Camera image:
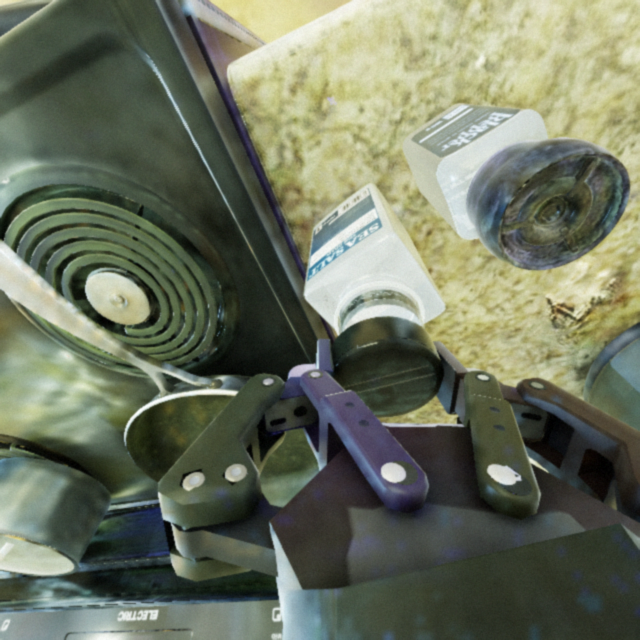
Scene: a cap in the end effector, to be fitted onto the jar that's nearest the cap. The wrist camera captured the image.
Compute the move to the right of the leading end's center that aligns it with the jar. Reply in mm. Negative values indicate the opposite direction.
3

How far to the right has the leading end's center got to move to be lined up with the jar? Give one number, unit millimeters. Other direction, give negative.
3
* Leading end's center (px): [380, 356]
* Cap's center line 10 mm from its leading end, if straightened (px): [383, 370]
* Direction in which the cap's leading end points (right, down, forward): [0.02, -0.61, 0.80]
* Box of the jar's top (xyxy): [340, 302, 425, 366]
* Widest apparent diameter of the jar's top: 86 px
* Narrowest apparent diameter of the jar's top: 64 px
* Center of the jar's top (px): [382, 337]

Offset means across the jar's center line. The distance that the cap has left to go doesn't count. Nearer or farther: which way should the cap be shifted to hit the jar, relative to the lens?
Farther

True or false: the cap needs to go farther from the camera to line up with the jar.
True
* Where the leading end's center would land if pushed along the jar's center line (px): [376, 335]
